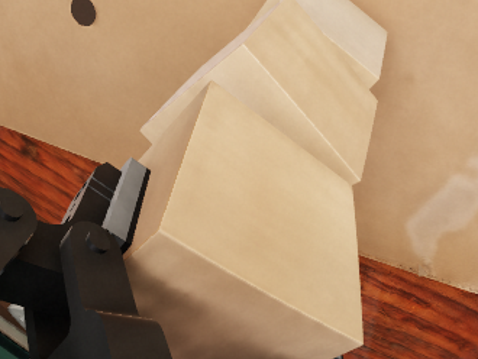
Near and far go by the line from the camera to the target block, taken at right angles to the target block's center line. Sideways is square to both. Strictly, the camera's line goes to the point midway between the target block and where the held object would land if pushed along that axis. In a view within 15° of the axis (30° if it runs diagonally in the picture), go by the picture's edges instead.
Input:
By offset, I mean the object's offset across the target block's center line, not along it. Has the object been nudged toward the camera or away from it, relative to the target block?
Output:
Away from it

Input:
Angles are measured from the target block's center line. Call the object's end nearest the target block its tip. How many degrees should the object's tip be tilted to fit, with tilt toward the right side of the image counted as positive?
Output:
12°

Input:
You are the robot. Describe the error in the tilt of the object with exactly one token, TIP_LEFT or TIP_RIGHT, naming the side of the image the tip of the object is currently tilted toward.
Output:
TIP_LEFT

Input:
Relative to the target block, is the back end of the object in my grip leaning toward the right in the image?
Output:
Yes

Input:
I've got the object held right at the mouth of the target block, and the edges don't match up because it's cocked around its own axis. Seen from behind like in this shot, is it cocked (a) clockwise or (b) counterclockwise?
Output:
b

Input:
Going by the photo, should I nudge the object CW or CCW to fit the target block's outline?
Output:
Nudge it 6° CW.
